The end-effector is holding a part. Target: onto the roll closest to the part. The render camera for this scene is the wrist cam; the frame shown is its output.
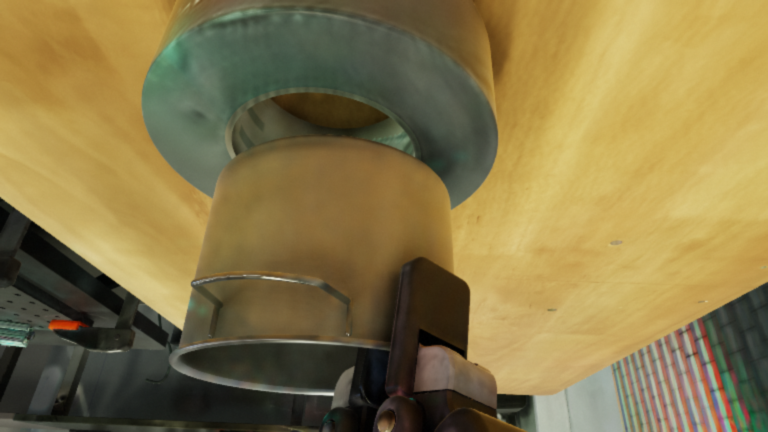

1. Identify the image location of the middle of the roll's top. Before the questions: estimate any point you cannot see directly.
(324, 157)
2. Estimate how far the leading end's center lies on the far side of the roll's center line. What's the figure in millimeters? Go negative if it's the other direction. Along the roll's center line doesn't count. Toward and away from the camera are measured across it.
2.4
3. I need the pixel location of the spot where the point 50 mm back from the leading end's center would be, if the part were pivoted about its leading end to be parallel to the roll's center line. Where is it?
(322, 321)
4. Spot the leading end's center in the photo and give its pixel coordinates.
(335, 199)
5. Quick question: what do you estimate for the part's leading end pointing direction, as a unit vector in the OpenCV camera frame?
[0.02, -0.88, 0.47]
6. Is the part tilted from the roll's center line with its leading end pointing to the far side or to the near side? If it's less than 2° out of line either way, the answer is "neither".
neither
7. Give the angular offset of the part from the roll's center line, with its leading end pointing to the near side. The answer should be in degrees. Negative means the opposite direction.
1
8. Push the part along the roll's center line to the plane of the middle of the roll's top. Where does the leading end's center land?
(339, 162)
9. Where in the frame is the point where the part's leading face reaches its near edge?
(345, 131)
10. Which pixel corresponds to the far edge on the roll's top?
(317, 233)
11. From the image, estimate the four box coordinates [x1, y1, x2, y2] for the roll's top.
[141, 8, 497, 234]
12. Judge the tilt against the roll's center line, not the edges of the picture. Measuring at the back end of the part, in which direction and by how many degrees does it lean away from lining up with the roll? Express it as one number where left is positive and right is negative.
-2°
